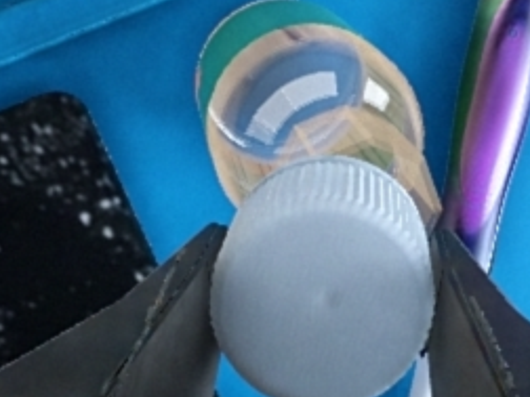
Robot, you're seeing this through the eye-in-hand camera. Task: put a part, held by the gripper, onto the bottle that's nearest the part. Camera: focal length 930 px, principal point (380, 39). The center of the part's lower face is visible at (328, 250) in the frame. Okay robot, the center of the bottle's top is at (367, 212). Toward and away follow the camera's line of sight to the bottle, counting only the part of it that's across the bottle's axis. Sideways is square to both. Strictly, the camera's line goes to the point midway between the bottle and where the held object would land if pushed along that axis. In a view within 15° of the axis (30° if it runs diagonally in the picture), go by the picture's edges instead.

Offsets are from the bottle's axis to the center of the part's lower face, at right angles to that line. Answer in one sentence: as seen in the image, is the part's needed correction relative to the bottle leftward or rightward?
Its needed correction is rightward.
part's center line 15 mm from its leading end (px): (323, 285)
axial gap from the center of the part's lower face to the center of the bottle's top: 6 mm

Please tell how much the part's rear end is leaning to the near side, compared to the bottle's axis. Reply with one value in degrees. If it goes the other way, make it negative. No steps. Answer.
11

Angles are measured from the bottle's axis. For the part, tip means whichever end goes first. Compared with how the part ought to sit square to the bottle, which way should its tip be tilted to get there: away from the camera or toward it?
Toward it
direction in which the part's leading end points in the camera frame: [-0.02, -0.11, 0.99]

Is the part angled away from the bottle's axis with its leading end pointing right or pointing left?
right

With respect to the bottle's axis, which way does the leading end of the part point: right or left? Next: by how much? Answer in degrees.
10 degrees right
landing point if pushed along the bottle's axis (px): (321, 236)
